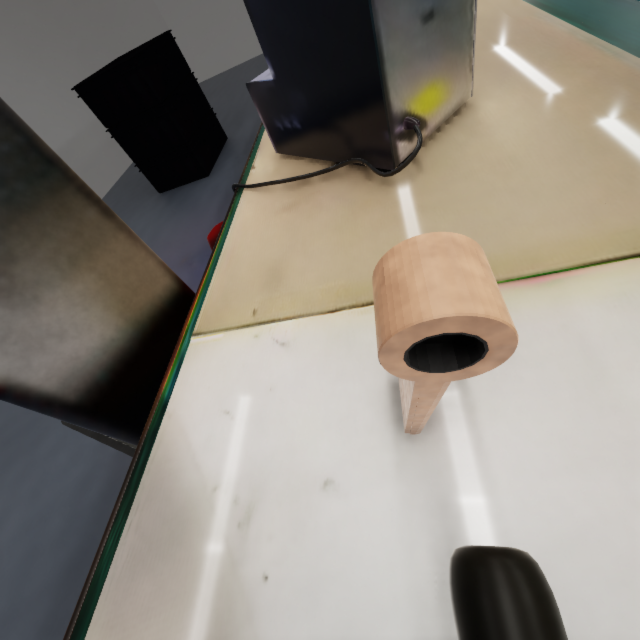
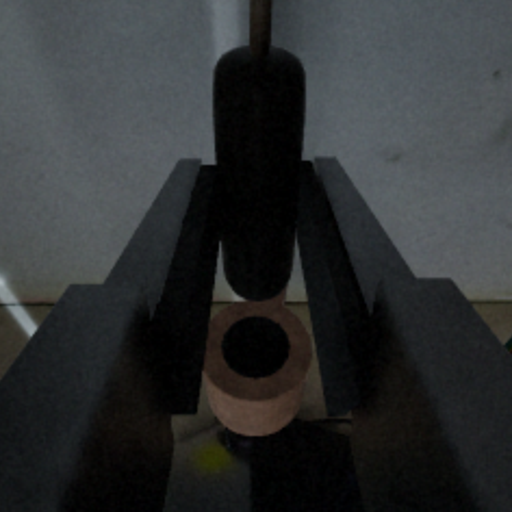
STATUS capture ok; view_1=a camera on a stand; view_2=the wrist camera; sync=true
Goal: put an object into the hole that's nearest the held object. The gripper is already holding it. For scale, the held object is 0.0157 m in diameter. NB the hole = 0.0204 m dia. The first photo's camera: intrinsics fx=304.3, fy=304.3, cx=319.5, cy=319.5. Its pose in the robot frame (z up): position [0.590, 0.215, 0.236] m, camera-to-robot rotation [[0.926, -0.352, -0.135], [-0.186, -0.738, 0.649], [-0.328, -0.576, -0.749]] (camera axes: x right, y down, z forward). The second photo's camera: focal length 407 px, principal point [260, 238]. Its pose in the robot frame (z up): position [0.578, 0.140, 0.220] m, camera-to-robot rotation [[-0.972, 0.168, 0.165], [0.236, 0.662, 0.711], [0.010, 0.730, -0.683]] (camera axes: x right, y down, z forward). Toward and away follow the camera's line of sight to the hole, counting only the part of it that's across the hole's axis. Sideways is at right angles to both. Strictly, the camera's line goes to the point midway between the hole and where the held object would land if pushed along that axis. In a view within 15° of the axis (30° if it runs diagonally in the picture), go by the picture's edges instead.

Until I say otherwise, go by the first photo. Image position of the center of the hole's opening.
[444, 354]
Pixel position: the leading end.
[489, 547]
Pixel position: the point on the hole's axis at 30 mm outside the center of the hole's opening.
[471, 472]
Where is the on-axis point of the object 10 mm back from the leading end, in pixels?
[507, 625]
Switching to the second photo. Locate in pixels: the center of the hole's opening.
[255, 345]
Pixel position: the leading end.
[257, 281]
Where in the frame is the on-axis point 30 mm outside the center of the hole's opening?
[256, 291]
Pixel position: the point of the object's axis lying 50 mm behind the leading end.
[259, 80]
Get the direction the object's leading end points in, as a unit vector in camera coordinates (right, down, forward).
[-0.01, 0.66, 0.75]
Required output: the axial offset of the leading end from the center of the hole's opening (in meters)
0.0434 m
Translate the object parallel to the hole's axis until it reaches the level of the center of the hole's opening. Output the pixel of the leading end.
[256, 364]
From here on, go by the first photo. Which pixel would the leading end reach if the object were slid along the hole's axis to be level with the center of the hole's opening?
[442, 342]
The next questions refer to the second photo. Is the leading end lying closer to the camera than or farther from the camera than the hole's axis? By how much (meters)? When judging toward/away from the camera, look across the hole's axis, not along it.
closer, 0.0067 m
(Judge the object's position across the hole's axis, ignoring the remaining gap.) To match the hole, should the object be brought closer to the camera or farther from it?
Farther
